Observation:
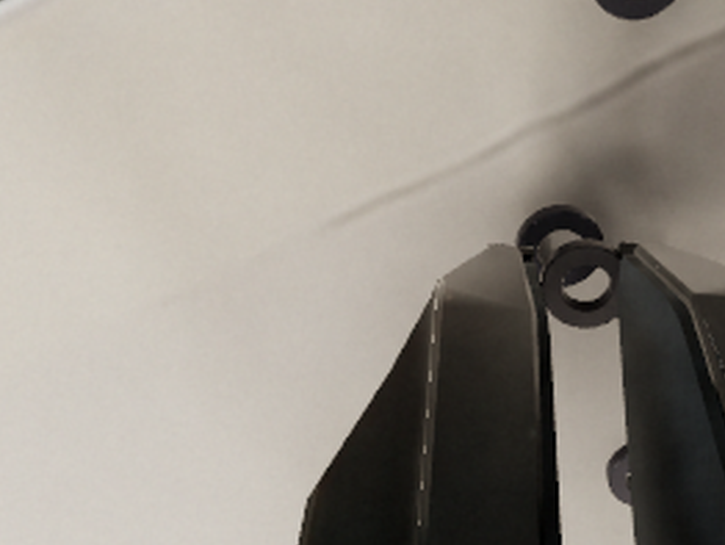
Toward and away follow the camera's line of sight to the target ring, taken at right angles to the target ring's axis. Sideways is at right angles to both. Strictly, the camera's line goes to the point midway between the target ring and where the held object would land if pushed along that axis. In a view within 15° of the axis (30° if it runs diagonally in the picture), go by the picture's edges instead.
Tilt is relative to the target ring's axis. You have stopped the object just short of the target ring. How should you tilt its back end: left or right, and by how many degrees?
Right, 5°
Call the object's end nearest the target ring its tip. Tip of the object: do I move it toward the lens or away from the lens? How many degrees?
Toward the lens, 9°
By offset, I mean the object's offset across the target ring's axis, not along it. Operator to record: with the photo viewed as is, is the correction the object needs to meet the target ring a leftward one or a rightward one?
Leftward
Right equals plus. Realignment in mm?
-1.3 mm
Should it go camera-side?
Yes.
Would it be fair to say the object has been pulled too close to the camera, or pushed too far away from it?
pushed
